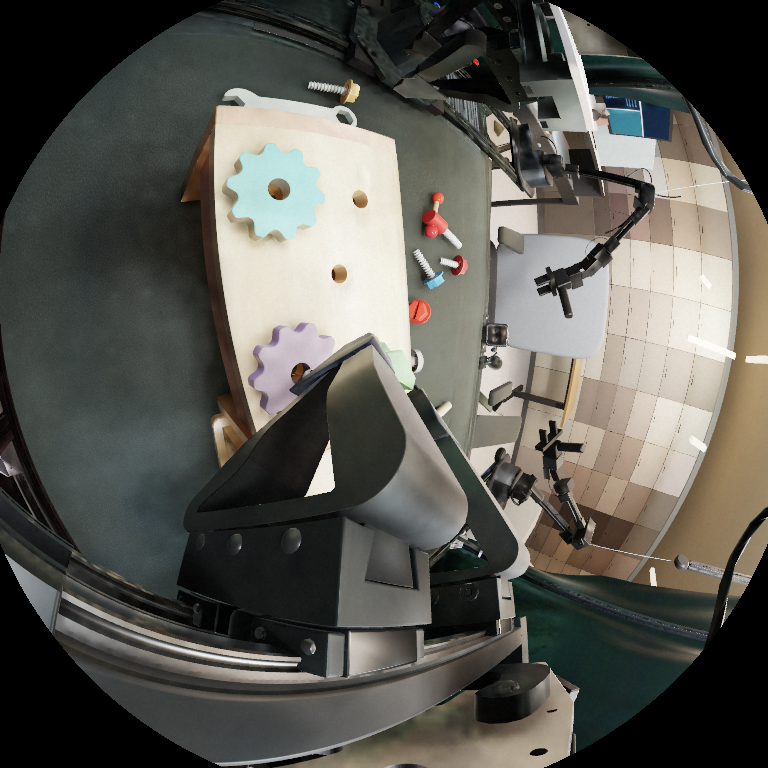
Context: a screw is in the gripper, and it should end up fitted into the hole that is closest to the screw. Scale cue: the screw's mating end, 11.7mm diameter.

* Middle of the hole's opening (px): [301, 374]
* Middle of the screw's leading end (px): [309, 379]
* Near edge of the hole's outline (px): [292, 370]
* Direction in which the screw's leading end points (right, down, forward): [-0.72, -0.03, 0.69]
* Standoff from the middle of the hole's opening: 2 mm
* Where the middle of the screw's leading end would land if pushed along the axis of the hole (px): [307, 378]

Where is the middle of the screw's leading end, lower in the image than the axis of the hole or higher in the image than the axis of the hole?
Lower

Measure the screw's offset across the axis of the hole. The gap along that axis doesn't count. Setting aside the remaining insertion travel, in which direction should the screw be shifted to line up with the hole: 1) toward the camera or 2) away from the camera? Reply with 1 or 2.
1
